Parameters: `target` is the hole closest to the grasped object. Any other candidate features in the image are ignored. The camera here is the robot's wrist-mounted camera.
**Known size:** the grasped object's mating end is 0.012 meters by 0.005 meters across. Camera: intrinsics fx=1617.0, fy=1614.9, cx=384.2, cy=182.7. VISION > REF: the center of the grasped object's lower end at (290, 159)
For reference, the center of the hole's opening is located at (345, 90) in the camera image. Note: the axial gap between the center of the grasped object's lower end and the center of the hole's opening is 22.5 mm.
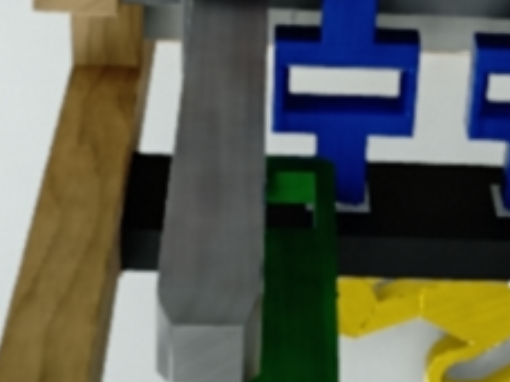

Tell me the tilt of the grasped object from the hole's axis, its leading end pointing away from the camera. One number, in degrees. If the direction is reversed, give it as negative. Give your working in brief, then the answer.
If it were straight, the grasped object would be seen about 29° from end-on
It's seen about 32° from end-on
Its rear end leans 32 - 29 = 3° further from the camera, so its leading end points nearer to the camera
Final answer: -3
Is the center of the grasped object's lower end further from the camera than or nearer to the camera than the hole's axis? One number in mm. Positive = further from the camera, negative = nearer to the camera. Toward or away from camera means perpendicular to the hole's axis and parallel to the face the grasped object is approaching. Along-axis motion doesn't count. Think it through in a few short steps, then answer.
Leading end at (290, 159), hole at (345, 90)
Gap along the axis ≈ 22.5 mm
Pushed straight in, it lands at (290, 86)
Its miss has a component of 6.5 px nearer to the camera
Scale that way ≈ 5.93 px/mm
Offset = 6.5 / 5.93 = 1.1 mm
Final answer: -1.1
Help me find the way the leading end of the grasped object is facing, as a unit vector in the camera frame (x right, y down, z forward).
[-0.04, -0.55, 0.83]
